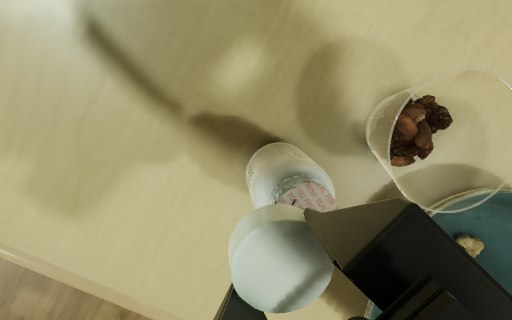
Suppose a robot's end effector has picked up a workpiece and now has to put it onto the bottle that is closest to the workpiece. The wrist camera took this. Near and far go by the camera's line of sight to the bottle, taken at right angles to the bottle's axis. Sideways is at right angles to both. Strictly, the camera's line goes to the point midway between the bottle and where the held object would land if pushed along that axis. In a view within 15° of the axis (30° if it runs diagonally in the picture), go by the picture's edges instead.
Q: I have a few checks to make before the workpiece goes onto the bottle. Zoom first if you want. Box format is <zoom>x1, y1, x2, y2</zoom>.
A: <zoom>100, 80, 340, 320</zoom>
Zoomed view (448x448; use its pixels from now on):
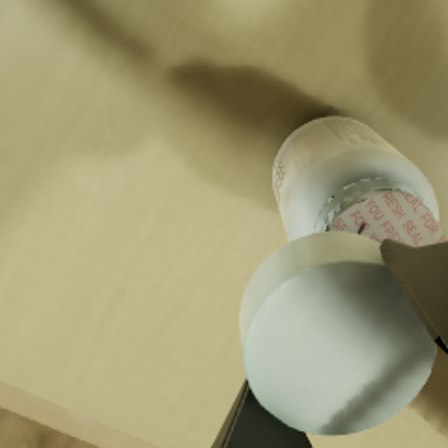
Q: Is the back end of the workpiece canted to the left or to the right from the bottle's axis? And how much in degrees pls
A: 0°
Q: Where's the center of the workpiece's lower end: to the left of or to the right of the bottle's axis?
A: left
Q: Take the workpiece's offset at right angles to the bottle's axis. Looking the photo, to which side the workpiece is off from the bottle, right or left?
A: Left
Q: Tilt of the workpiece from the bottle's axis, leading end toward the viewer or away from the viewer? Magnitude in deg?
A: 1° toward
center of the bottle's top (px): (386, 255)
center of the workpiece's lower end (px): (328, 314)
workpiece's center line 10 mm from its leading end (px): (336, 335)
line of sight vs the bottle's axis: 28°
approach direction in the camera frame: [-0.11, -0.23, 0.97]
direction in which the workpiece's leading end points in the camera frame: [-0.12, -0.24, 0.96]
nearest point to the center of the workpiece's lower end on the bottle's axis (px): (410, 291)
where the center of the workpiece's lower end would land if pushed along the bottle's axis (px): (315, 274)
